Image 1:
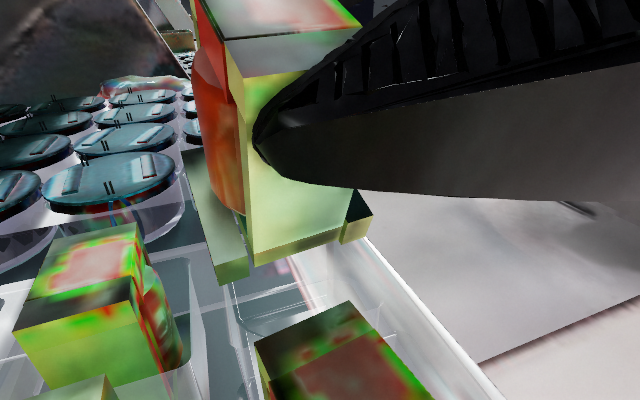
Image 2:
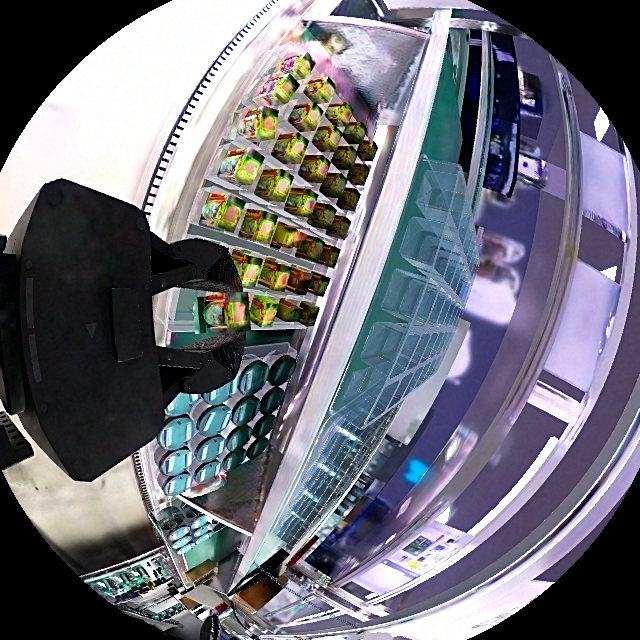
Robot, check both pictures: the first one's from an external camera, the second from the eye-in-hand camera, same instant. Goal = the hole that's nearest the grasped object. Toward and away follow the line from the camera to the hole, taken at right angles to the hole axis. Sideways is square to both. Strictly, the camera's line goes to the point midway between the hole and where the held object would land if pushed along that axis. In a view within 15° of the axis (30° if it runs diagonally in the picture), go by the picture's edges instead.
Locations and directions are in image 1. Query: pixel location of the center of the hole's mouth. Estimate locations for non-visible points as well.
[292, 273]
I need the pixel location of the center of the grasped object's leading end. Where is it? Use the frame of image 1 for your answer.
[273, 217]
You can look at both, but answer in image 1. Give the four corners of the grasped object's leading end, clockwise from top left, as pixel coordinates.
[200, 196], [308, 169], [348, 240], [227, 281]
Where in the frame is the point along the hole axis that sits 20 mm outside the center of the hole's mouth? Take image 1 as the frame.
[287, 215]
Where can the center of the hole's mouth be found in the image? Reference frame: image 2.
[194, 306]
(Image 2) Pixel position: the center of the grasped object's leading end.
[207, 314]
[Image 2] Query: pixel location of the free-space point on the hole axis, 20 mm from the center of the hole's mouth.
[203, 314]
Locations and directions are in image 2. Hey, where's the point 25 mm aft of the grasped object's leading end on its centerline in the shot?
[221, 313]
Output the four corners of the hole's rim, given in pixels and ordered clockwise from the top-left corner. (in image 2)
[181, 285], [215, 289], [206, 325], [173, 325]
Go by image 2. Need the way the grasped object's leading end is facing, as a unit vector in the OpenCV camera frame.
[-0.84, 0.02, 0.53]
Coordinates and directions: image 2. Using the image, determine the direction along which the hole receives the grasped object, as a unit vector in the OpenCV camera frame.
[-0.79, -0.38, 0.48]
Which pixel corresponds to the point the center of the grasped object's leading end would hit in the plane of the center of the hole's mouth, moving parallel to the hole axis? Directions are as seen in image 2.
[197, 306]
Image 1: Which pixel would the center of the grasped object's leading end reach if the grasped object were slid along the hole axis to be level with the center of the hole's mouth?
[280, 278]
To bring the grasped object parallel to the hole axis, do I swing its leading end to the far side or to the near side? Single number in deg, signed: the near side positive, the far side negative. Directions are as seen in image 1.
23
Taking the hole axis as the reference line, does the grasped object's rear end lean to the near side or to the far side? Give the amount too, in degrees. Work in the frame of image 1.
23° to the near side
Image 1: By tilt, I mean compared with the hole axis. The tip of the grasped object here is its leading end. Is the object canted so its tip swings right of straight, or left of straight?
Left
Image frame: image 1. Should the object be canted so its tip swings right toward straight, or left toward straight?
Right
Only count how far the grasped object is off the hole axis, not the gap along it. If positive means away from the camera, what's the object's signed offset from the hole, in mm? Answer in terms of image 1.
-1.1 mm
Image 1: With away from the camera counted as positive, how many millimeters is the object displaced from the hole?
-1.1 mm
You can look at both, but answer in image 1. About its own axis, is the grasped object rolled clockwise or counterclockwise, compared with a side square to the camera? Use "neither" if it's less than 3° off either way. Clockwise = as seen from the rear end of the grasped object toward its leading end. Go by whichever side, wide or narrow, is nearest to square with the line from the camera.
Counterclockwise
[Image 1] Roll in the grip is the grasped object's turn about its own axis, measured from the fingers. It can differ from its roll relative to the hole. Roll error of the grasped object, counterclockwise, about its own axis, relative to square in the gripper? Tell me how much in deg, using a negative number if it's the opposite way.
0
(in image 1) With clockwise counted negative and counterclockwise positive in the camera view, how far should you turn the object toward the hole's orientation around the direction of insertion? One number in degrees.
-6°
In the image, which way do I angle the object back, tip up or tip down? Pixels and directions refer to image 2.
Tip up
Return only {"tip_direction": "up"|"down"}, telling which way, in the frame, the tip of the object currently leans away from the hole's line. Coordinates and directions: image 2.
{"tip_direction": "down"}
